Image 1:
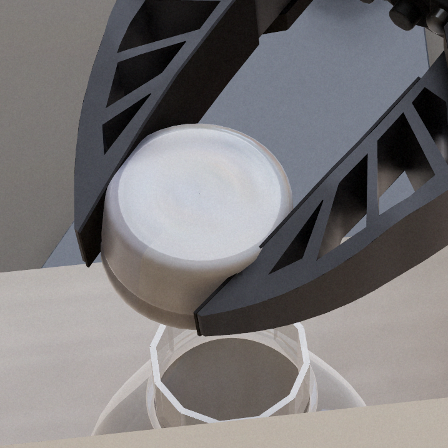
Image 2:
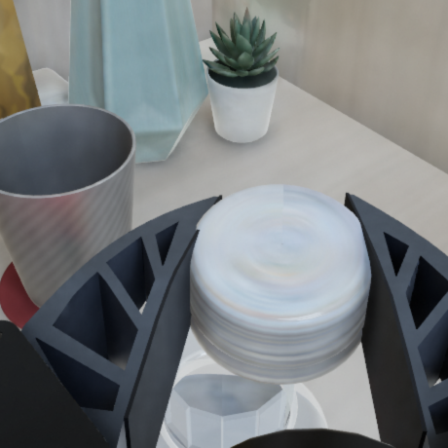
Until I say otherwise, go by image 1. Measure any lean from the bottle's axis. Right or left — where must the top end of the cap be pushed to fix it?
It must be pushed to the left.

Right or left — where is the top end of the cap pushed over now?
It is pushed over to the right.

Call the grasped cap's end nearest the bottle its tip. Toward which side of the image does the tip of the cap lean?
Left

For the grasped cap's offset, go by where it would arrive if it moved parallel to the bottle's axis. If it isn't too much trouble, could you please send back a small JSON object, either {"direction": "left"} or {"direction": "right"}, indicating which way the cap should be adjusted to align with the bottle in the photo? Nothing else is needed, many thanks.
{"direction": "right"}

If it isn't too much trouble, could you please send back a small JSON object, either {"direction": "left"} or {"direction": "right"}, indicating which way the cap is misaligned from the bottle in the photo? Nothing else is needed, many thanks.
{"direction": "left"}

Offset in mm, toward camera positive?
-11 mm

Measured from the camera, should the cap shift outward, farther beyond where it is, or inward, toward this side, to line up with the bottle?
Inward

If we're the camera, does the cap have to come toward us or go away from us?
toward us

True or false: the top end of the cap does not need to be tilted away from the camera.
True

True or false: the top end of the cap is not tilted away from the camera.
False
